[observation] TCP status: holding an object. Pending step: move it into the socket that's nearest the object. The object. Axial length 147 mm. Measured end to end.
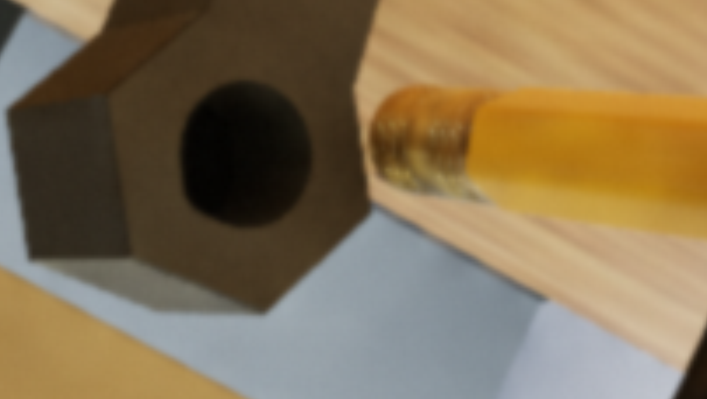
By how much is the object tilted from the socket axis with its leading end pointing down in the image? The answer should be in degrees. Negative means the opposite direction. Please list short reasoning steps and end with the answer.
Leading end at (414, 140)
30 mm back along its center line: (668, 166)
If it were straight, that would be at (693, 113)
The difference has a component of 49.5 px down in the image
At about 17.94 px/mm, that's 49.5 / 17.94 = 2.8 mm
Its back end leans asin(2.8 / 30) = 5° that way, so its leading end points up in the image
=> -5

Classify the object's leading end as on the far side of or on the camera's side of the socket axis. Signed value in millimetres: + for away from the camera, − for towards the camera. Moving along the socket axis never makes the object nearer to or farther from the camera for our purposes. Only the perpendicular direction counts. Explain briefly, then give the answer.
Leading end at (414, 140), socket at (244, 156)
Gap along the axis ≈ 14.8 mm
Pushed straight in, it lands at (306, 151)
Its miss has a component of 62.2 px away from the camera
Scale that way ≈ 12.5 px/mm
Offset = 62.2 / 12.5 = 5.0 mm
=> 5.0

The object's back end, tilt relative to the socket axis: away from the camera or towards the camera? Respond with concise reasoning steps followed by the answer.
Leading end at (414, 140)
30 mm back along its center line: (668, 166)
If it were straight, that would be at (693, 113)
The difference has a component of 28.3 px towards the camera
At about 14.19 px/mm, that's 28.3 / 14.19 = 2.0 mm
Its back end leans asin(2.0 / 30) = 4° that way, so its leading end points away from the camera
=> Towards

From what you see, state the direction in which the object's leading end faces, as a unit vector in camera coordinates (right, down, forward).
[-0.51, -0.07, 0.86]

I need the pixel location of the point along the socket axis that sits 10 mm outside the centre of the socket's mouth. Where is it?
(313, 149)
